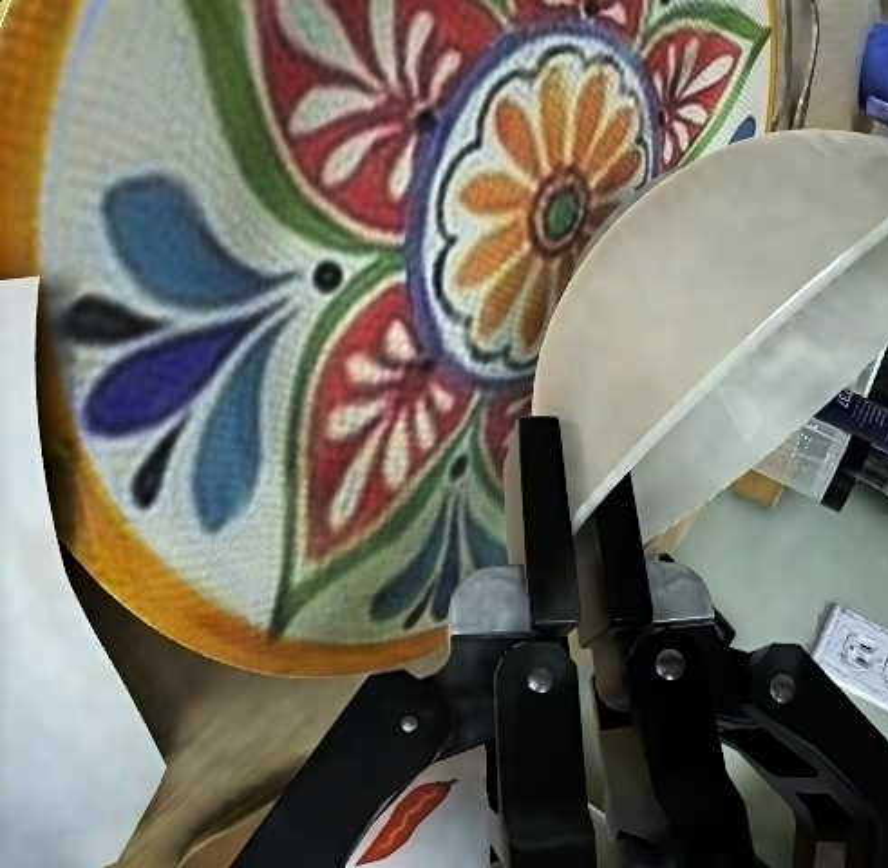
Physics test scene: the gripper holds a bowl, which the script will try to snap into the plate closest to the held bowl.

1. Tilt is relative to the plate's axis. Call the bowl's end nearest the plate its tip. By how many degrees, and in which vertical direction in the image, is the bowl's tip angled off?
25° up
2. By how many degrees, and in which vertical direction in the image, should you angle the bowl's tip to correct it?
25° down
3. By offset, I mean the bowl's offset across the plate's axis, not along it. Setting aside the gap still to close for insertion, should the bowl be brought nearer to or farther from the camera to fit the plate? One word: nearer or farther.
nearer
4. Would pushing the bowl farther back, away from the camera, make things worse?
Yes
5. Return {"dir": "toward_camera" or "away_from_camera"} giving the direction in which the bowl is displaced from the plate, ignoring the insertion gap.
{"dir": "away_from_camera"}
